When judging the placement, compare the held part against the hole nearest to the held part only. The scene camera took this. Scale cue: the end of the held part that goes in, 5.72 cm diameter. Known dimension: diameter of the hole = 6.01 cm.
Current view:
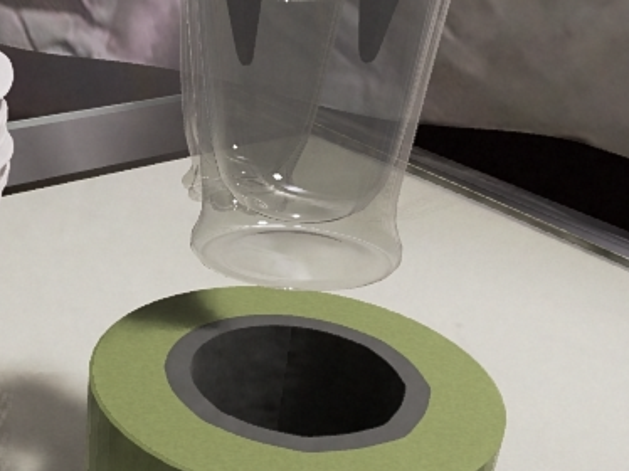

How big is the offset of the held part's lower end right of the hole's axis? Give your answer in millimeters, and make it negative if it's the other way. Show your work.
Bottom at (295, 257), hole at (298, 376)
Gap along the axis ≈ 30.9 mm
Pushed straight in, it lands at (281, 356)
Its miss has a component of 19.7 px left
Scale that way ≈ 3.57 px/mm
Offset = 19.7 / 3.57 = 5.5 mm
Final answer: -5.5

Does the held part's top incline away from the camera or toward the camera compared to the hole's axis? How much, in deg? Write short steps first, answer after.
If it were straight, the held part would be seen about 66° from end-on
It's seen about 72° from end-on
Its top leans 72 - 66 = 6° away from the camera, so its bottom points toward the camera
Final answer: Away, 6 degrees

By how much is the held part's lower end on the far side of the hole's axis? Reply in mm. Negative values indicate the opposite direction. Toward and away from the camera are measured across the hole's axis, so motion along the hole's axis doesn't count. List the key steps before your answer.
Bottom at (295, 257), hole at (298, 376)
Gap along the axis ≈ 30.9 mm
Pushed straight in, it lands at (281, 356)
Its miss has a component of 17.5 px away from the camera
Scale that way ≈ 1.74 px/mm
Offset = 17.5 / 1.74 = 10.1 mm
Final answer: +10.1

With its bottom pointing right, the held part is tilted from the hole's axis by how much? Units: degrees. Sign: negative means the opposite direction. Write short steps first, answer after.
Bottom at (295, 257)
50 mm back along its center line: (310, 68)
If it were straight, that would be at (322, 73)
The difference has a component of 12.9 px left
At about 4.0 px/mm, that's 12.9 / 4.0 = 3.2 mm
Its top leans asin(3.2 / 50) = 4° that way, so its bottom points right
Final answer: +4

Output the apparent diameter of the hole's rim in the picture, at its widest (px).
218 px

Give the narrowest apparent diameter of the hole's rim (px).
108 px

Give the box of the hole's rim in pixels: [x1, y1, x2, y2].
[189, 325, 405, 437]

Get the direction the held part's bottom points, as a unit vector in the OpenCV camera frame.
[-0.05, 0.90, 0.43]

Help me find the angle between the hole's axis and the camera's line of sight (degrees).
60 degrees
